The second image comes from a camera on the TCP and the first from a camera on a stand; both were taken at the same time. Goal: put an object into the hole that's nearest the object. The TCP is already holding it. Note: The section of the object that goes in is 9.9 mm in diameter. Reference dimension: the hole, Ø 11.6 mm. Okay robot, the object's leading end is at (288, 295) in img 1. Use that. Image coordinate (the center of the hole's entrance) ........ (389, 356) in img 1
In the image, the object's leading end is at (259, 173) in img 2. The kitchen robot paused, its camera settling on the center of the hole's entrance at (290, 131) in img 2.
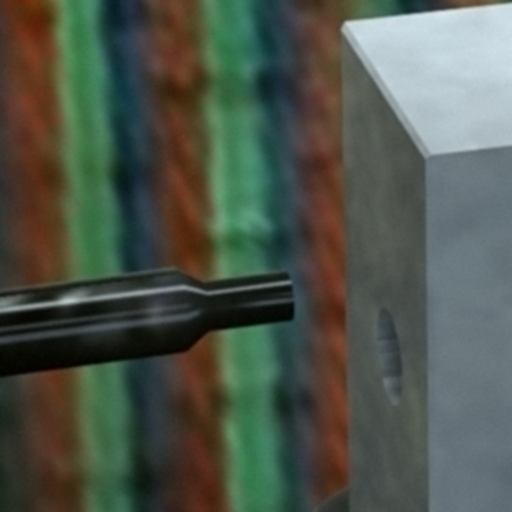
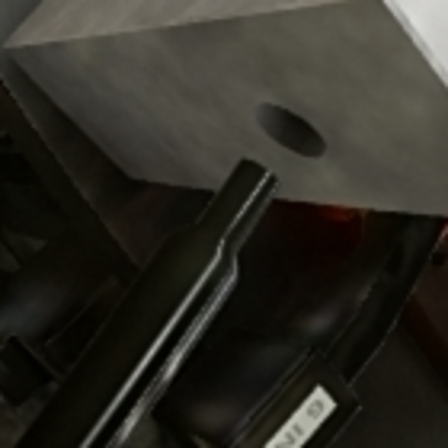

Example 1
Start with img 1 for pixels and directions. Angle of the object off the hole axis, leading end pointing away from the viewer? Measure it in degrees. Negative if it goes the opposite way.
0

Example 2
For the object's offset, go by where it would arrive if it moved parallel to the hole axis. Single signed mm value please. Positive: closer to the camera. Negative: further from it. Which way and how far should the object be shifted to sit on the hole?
1.1

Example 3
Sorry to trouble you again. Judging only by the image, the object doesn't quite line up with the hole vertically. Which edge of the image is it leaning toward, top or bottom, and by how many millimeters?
Top, 8.5 mm
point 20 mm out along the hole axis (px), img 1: (222, 377)
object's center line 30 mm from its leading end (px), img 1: (36, 329)
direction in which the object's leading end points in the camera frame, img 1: [0.96, -0.13, 0.23]
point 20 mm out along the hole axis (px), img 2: (210, 248)
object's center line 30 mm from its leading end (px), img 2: (120, 375)
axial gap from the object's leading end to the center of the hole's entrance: 10.9 mm
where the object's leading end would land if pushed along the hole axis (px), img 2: (303, 107)
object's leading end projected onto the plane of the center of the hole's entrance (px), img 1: (378, 284)

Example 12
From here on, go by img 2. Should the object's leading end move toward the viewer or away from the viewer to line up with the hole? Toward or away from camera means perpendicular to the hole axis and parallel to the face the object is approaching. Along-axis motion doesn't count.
away

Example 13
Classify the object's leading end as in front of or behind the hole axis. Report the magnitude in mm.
in front, 8.6 mm
